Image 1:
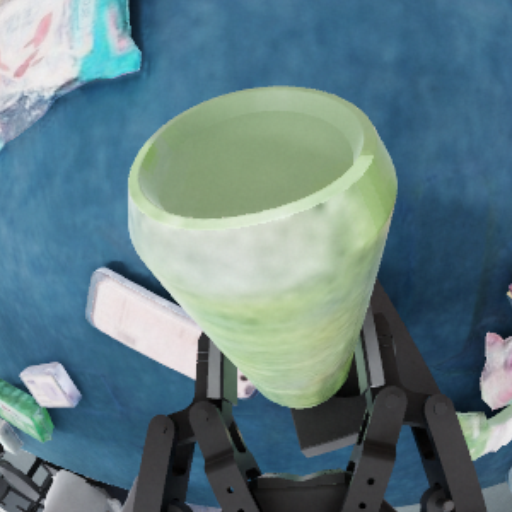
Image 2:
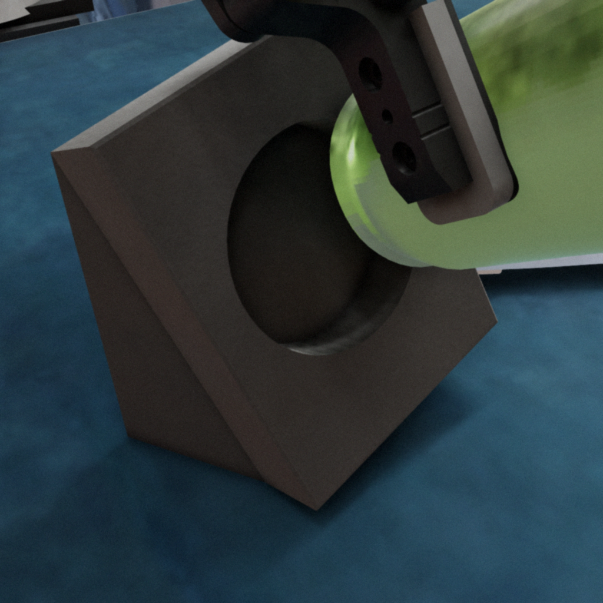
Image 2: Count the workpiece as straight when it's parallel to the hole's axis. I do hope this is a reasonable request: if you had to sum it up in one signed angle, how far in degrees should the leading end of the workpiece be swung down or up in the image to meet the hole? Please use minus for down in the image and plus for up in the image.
+9°

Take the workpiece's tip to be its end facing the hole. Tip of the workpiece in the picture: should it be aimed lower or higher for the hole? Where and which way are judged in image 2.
higher

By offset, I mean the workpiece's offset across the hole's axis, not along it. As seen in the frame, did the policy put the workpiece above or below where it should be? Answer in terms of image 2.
Above

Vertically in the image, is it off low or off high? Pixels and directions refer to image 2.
High

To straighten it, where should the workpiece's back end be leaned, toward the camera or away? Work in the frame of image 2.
It should be leaned away from the camera.

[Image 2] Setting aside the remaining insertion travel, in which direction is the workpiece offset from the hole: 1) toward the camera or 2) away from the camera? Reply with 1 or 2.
2

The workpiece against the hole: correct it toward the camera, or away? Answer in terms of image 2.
toward the camera
